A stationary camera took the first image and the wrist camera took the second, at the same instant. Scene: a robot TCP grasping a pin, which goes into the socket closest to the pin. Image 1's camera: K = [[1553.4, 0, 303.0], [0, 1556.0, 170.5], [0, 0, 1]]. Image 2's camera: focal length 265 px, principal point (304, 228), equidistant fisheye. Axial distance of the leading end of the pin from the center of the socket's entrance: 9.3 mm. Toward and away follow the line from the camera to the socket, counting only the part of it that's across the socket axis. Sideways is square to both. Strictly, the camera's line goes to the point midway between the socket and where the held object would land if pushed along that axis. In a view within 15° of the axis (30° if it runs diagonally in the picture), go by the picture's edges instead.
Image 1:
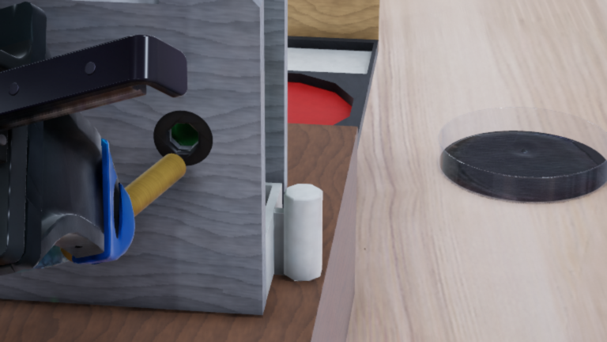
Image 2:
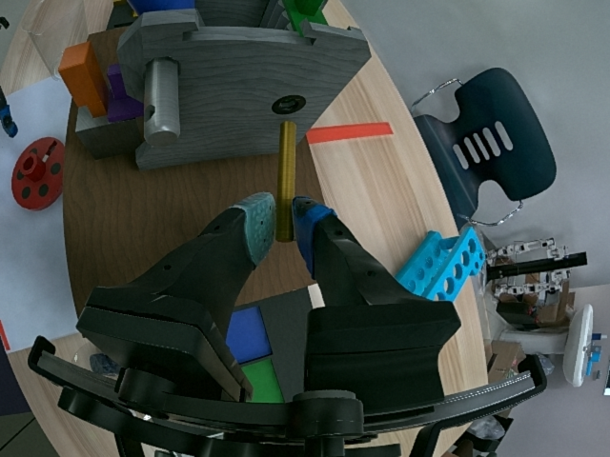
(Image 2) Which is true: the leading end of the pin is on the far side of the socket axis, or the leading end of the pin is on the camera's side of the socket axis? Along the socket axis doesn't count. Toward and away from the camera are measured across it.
Far side
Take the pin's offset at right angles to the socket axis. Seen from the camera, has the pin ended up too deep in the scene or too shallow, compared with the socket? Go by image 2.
Too deep
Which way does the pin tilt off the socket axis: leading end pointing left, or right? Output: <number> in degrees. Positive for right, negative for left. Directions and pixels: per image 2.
12
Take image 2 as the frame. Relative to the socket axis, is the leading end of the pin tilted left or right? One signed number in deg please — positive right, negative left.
12
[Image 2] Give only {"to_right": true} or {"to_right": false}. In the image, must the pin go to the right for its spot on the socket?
{"to_right": true}
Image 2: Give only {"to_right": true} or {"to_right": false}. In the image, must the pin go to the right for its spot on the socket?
{"to_right": true}
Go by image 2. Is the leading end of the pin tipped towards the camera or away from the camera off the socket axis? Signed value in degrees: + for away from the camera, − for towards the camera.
8
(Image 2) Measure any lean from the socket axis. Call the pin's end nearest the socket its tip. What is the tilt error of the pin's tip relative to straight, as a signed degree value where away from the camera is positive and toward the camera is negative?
+8°
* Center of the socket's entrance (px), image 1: (183, 138)
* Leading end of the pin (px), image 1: (174, 165)
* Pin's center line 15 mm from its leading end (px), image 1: (151, 184)
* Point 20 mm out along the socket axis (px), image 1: (169, 166)
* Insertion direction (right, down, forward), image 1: [0.14, -0.42, 0.90]
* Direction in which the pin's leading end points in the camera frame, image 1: [0.38, -0.37, 0.84]
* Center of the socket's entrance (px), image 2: (289, 104)
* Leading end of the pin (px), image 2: (288, 124)
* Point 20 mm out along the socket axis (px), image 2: (297, 138)
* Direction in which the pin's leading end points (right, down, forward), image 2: [0.00, -0.98, 0.22]
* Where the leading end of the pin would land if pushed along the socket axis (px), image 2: (284, 109)
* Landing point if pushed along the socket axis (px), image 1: (181, 152)
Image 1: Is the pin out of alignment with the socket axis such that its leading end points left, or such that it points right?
Right
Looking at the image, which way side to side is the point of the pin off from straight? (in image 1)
Right
